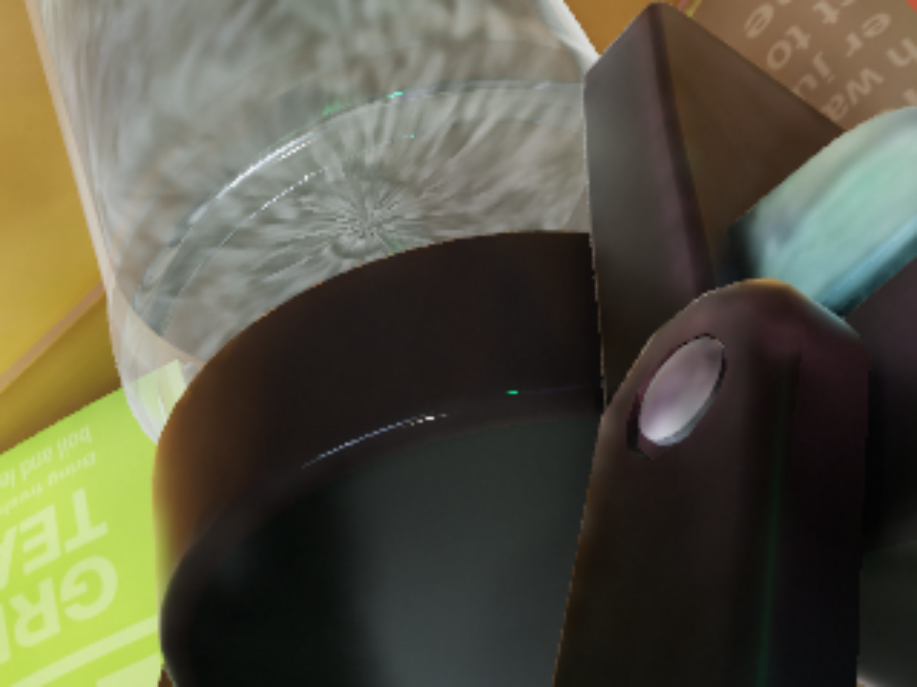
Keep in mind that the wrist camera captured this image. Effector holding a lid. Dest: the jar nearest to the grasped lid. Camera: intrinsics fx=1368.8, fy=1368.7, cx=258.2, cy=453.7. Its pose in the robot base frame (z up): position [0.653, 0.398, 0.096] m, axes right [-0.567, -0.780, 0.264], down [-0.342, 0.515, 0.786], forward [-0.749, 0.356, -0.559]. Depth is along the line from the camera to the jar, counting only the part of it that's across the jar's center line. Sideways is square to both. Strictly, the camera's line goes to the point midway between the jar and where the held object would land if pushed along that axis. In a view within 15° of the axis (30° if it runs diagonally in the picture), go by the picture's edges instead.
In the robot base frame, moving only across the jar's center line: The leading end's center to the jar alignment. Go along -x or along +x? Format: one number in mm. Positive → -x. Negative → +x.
0.0

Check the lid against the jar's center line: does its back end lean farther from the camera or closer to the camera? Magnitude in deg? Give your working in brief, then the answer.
If it were straight, the lid would be seen about 60° from end-on
It's seen about 53° from end-on
Its back end leans 60 - 53 = 7° closer to the camera, so its leading end points farther from the camera
Answer: 7° closer

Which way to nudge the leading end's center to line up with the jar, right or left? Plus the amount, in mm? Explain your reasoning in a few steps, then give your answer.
Leading end at (472, 472), jar at (414, 330)
Gap along the axis ≈ 13.2 mm
Pushed straight on, it lands at (410, 333)
Its miss has a component of 4.9 px left
Scale that way ≈ 13.45 px/mm
Offset = 4.9 / 13.45 = 0.4 mm
Answer: 0.4 mm right

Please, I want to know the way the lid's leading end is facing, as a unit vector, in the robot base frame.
[-0.17, -0.11, -0.98]

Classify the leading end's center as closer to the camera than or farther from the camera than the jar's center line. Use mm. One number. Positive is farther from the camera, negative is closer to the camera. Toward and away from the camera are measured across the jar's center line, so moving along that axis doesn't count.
+0.1

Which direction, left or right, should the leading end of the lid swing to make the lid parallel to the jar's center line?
Left
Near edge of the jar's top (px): (329, 137)
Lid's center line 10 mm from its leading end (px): (500, 592)
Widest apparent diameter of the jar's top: 594 px
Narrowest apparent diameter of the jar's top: 354 px
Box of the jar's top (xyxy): [128, 95, 691, 503]
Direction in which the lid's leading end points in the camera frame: [-0.08, -0.77, 0.63]
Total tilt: 11°
